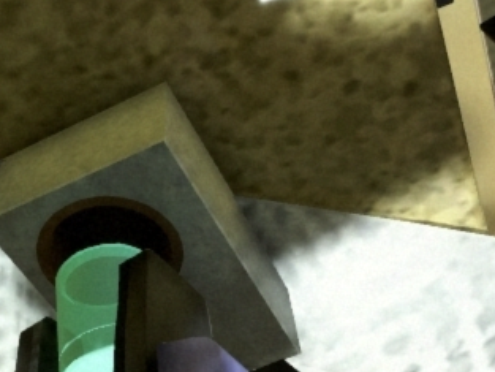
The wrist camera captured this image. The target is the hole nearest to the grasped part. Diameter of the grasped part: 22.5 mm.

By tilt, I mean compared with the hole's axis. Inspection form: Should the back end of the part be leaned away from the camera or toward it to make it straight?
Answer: The back end should be leaned 6° toward the camera.

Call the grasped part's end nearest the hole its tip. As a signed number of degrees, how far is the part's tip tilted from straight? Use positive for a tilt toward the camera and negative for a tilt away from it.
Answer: +6°

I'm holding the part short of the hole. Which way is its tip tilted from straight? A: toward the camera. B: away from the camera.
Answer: A

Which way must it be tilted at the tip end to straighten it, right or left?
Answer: right

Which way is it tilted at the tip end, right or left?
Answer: left

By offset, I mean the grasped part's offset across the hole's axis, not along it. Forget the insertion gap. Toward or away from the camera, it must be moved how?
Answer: Toward the camera
